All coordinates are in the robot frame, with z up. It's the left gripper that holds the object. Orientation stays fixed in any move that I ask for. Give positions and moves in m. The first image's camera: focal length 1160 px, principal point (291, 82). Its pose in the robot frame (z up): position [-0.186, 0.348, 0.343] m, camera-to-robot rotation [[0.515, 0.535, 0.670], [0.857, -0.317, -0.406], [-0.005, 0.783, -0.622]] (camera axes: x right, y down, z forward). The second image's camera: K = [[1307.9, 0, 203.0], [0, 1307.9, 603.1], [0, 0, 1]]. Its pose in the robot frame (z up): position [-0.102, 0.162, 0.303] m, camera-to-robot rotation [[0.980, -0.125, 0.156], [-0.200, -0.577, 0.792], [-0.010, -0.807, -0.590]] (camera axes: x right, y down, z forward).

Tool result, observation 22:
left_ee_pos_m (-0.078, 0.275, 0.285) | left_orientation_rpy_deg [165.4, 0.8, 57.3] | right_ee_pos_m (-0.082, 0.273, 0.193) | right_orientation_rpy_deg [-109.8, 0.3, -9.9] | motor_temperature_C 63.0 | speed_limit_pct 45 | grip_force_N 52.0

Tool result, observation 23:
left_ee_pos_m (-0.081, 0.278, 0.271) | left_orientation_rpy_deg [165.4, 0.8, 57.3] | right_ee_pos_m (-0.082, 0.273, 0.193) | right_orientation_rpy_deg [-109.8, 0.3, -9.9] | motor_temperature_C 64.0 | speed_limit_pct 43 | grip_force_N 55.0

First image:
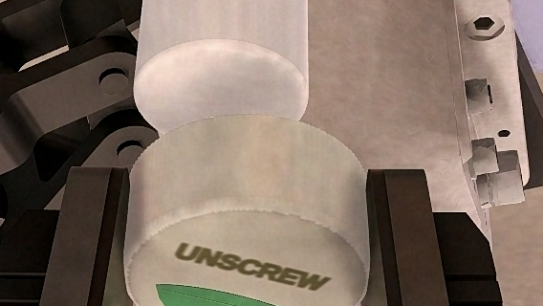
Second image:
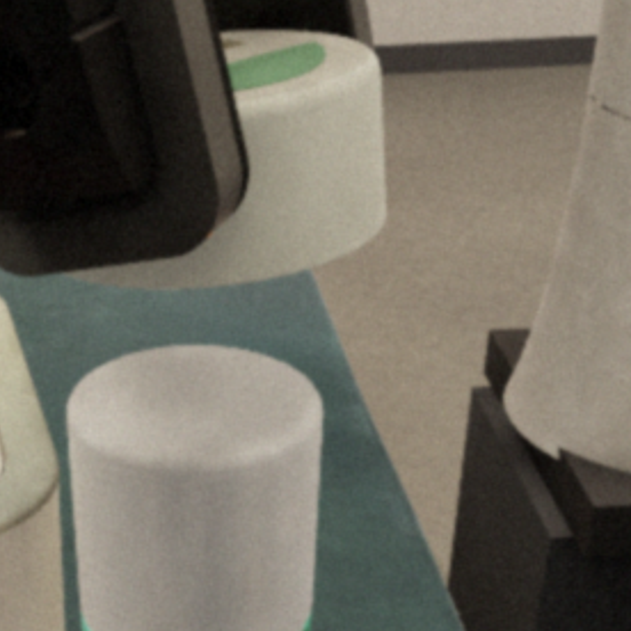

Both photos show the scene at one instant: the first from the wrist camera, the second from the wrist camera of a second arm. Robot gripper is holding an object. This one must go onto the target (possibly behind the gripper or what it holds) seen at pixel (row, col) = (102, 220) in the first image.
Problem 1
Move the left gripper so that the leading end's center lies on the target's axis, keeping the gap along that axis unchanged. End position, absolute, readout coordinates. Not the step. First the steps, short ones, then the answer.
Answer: Now at (-0.081, 0.278, 0.271)
Move by (-0.002, -0.004, 0.000)
x: -0.081 - 0.002 = -0.083
y: 0.278 - 0.004 = 0.274
z: 0.271 + 0.000 = 0.271
Answer: (-0.083, 0.274, 0.271)

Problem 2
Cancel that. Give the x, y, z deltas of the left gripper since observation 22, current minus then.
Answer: (-0.003, 0.003, -0.014)

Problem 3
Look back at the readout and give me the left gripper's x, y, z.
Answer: (-0.081, 0.278, 0.271)

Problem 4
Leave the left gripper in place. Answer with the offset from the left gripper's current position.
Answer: (0.000, 0.000, 0.000)
